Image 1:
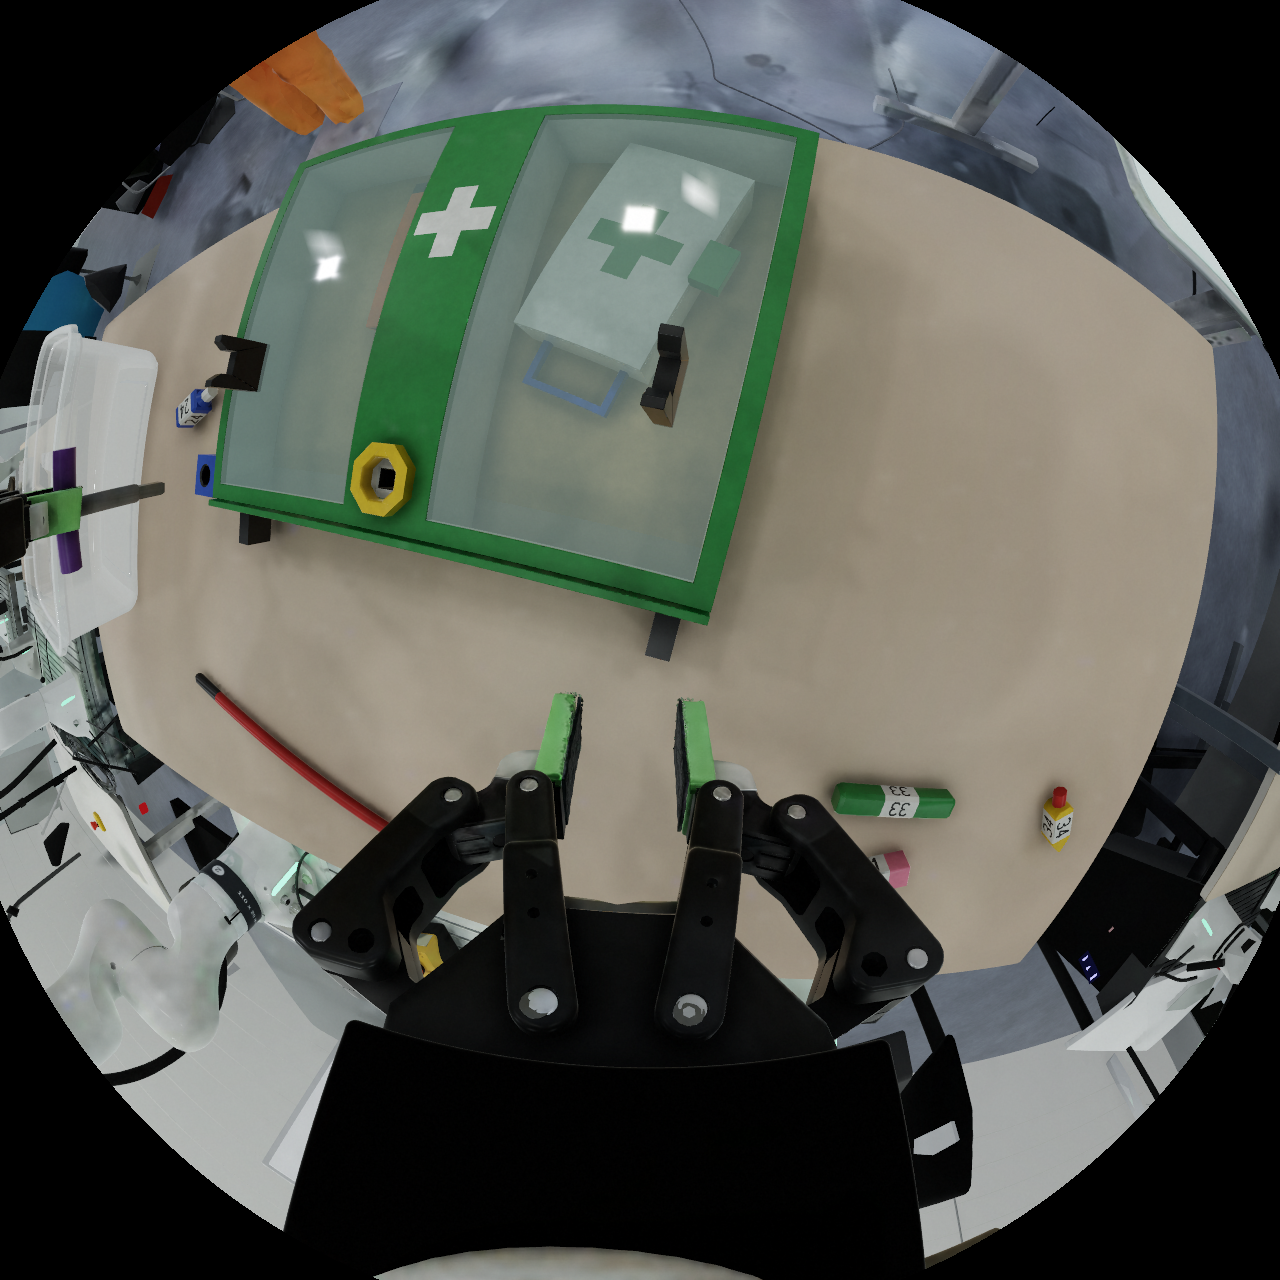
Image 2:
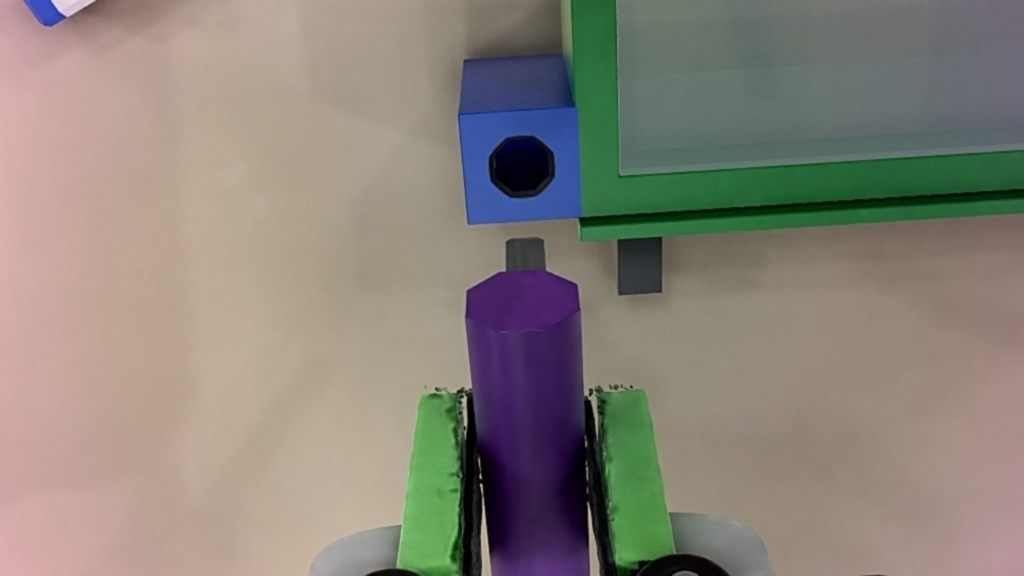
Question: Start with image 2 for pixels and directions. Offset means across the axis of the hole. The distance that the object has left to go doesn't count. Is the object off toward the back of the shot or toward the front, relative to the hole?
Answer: Toward the back
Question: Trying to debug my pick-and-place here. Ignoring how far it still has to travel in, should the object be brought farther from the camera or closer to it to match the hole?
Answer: Closer
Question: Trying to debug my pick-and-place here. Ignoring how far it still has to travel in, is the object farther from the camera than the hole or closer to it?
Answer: Farther
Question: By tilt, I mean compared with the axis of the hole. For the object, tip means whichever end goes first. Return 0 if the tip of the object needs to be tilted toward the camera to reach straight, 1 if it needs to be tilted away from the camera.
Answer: 1
